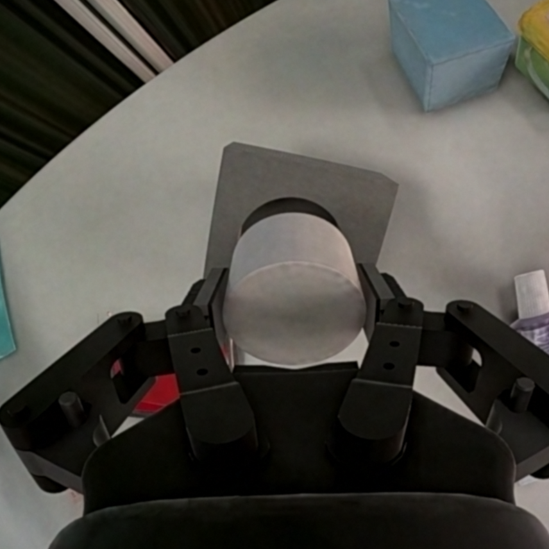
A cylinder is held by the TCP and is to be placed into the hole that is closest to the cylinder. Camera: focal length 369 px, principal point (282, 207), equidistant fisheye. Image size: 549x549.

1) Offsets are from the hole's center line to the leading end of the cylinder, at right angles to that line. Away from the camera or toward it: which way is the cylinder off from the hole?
toward
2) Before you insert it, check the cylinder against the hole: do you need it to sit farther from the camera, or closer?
Farther
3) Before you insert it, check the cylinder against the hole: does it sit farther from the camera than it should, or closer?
Closer
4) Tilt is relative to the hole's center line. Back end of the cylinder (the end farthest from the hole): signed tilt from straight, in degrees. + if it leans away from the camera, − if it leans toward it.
12°
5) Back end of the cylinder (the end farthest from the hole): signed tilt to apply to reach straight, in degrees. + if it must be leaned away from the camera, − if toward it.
-12°
